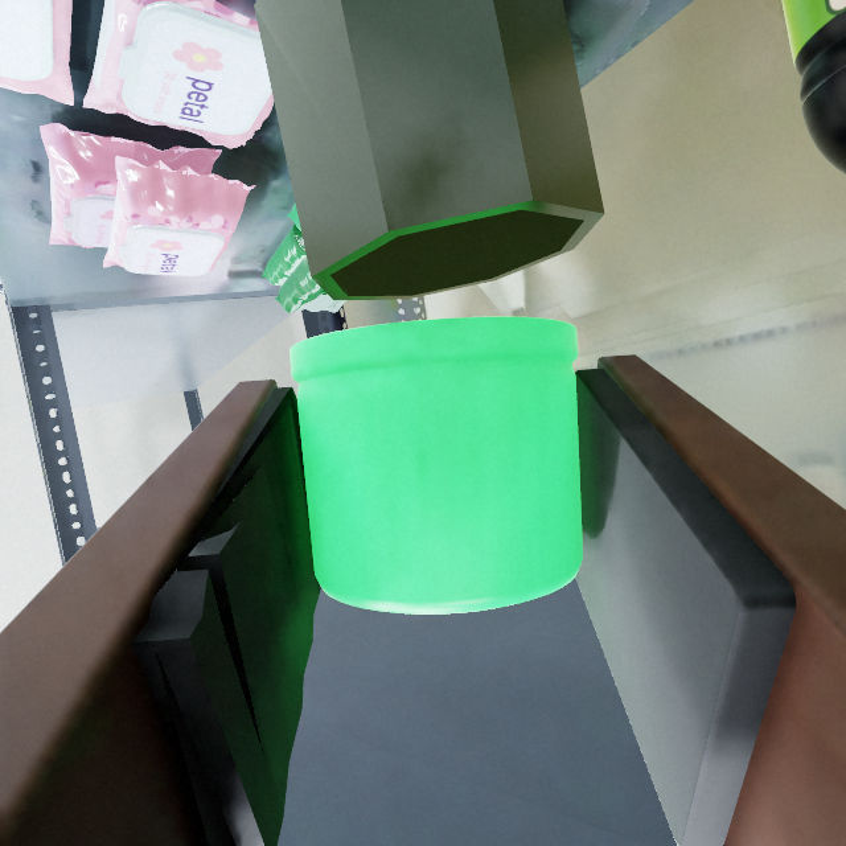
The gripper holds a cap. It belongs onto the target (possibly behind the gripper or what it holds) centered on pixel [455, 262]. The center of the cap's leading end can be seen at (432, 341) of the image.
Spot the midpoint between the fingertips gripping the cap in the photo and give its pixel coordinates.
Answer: (442, 473)

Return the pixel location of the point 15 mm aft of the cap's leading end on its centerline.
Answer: (441, 479)

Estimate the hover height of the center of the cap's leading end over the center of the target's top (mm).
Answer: 4.9

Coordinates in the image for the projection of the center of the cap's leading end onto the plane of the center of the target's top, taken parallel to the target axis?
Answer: (423, 297)

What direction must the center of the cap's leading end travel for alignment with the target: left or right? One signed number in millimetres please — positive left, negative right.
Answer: -3.7

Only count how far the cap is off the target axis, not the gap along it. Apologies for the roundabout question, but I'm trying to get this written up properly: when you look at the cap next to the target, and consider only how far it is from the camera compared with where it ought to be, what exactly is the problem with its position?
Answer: It's too far from the camera

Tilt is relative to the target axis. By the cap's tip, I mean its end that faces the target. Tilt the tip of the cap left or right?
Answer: Left

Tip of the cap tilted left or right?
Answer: Right

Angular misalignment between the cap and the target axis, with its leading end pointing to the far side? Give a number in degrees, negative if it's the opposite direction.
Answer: 1
